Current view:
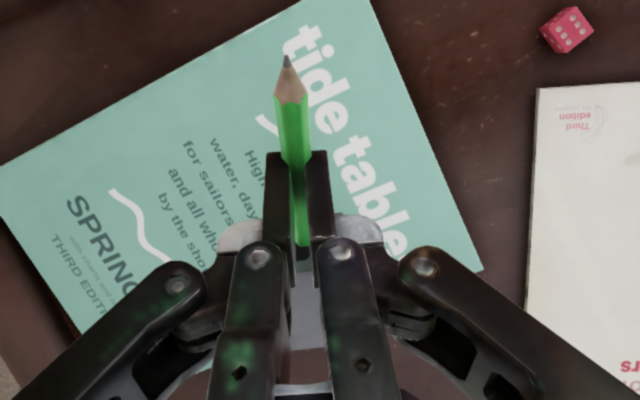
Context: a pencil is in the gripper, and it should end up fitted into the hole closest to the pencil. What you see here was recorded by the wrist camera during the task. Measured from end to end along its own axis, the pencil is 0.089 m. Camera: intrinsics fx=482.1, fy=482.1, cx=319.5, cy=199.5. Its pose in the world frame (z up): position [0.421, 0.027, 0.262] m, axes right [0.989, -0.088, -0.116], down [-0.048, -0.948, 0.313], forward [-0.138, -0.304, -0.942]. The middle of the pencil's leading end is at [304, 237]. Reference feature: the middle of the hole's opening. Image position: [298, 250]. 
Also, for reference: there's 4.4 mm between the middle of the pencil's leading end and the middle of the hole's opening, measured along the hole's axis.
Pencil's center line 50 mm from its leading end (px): [296, 158]
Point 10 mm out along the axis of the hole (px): [294, 231]
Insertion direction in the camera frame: [0.12, 0.78, 0.61]
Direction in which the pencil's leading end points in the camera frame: [0.02, 0.54, 0.84]
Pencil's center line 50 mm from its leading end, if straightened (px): [282, 124]
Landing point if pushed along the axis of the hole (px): [306, 245]
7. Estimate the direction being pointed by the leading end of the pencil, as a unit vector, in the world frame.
[-0.12, -0.77, -0.63]
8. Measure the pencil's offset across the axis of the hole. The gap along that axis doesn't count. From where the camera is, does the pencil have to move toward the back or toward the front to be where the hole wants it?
front
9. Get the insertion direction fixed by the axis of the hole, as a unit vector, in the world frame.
[0.00, -0.94, -0.35]
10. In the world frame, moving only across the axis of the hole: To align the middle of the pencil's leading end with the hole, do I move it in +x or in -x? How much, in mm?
-x, 2.9 mm
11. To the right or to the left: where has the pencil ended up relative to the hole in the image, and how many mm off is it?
To the right, 3.5 mm
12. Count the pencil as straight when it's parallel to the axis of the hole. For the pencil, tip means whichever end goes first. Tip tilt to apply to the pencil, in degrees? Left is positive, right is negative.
-2°
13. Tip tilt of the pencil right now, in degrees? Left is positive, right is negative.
+2°
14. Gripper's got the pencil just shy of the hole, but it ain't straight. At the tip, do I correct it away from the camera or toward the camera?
Toward
